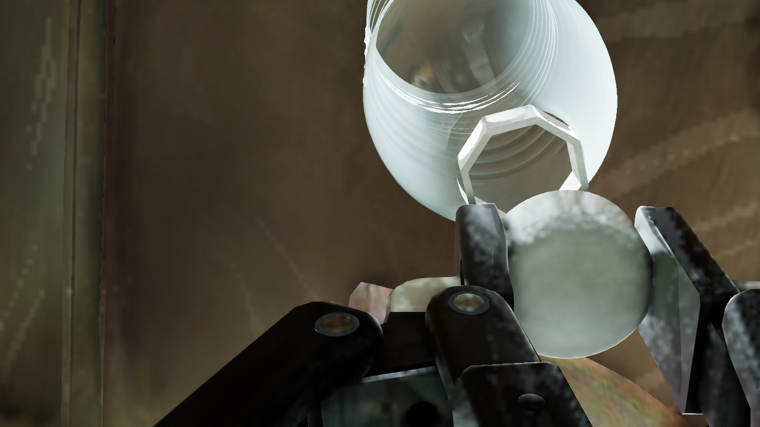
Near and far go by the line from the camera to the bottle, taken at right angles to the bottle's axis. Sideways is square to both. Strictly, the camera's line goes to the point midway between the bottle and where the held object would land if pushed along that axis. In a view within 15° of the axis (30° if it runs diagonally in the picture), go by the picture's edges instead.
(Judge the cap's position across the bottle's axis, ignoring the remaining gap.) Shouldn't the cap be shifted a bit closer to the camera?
Yes
